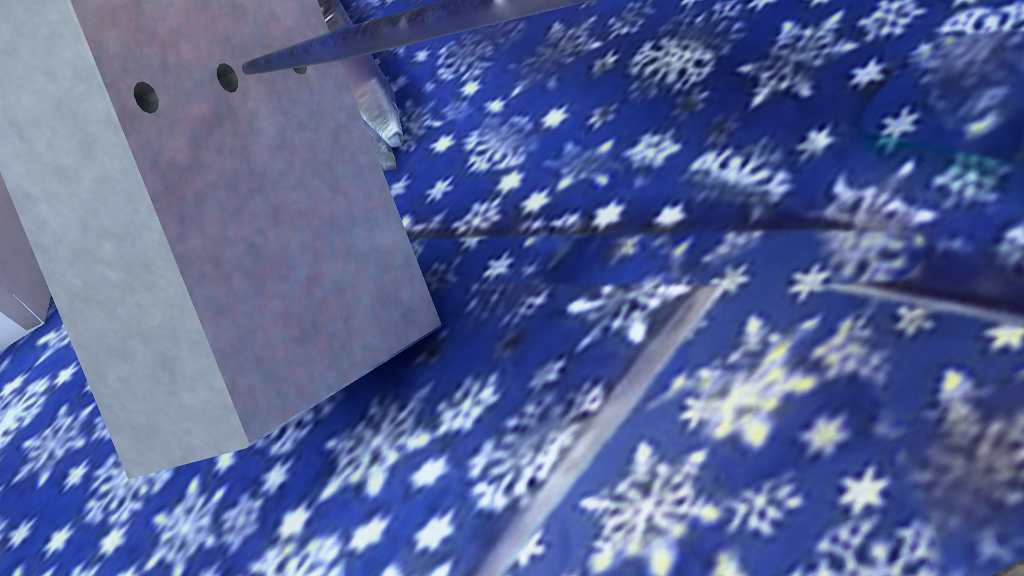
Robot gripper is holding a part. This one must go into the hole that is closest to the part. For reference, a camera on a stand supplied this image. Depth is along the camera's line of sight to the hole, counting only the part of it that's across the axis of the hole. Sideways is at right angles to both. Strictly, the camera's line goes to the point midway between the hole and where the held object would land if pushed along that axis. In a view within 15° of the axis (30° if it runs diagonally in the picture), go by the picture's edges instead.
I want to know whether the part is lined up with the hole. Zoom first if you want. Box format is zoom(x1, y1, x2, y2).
zoom(200, 0, 440, 240)
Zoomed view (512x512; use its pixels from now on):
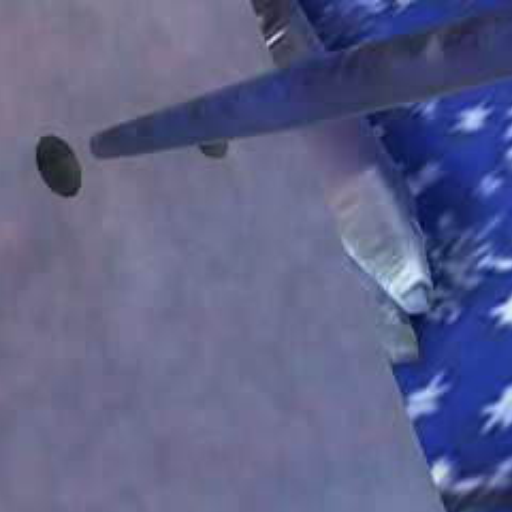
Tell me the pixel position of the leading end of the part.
[94, 147]
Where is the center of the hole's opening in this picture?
[58, 166]
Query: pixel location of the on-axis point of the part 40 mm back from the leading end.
[382, 73]
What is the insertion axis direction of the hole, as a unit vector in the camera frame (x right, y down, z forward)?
[-0.83, 0.25, 0.49]
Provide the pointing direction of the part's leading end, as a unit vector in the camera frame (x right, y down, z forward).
[-0.63, 0.01, 0.77]
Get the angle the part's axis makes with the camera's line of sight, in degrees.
30 degrees
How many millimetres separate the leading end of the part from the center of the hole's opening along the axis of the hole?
4.0 mm
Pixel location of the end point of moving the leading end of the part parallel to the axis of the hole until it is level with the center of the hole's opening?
[57, 164]
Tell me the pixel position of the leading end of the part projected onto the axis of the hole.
[96, 149]
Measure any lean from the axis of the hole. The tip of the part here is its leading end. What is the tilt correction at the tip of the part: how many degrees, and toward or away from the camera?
24° toward the camera
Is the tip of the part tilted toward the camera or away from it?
away
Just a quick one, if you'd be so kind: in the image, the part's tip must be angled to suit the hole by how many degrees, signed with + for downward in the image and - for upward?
+5°
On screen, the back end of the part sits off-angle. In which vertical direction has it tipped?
Down
